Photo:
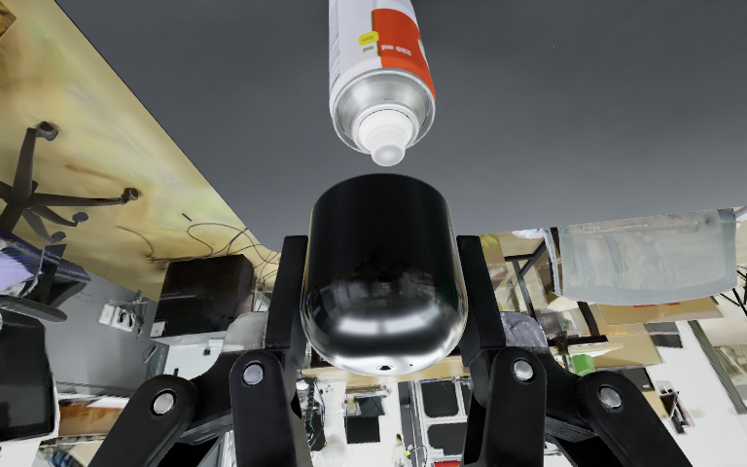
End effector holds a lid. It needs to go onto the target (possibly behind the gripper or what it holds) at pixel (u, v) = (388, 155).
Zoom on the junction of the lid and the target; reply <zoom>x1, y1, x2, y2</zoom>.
<zoom>180, 60, 530, 410</zoom>
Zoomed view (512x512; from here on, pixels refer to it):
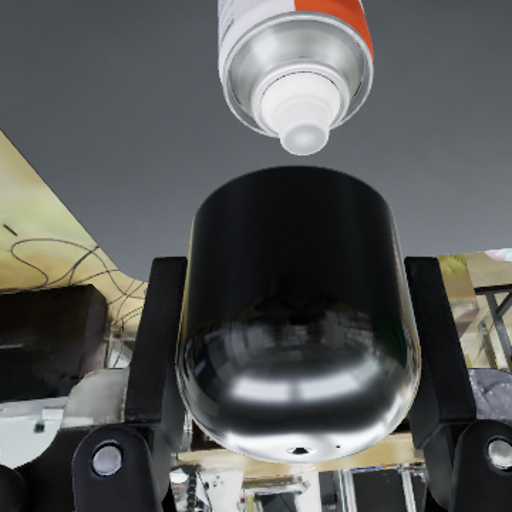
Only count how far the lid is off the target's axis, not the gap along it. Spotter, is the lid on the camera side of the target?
Yes
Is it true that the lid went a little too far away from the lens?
No
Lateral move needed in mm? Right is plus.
6.3 mm
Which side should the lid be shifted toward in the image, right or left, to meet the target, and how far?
Right, 6.3 mm
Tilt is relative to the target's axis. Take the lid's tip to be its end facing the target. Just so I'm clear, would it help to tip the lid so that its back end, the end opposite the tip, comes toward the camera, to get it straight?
No
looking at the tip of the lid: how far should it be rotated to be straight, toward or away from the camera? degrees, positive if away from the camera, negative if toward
-7°
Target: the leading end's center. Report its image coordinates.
(293, 240)
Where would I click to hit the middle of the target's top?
(304, 140)
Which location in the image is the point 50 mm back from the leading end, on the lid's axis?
(299, 438)
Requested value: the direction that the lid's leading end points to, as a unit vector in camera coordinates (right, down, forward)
[-0.01, -0.80, 0.60]
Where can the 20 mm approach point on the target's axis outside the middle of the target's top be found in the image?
(311, 191)
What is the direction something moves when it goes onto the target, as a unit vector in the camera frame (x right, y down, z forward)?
[-0.07, -0.86, 0.50]
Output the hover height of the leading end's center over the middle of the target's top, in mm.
38.0 mm
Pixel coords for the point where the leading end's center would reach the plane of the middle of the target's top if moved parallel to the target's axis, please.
(283, 133)
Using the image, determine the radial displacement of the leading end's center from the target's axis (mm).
7.5 mm
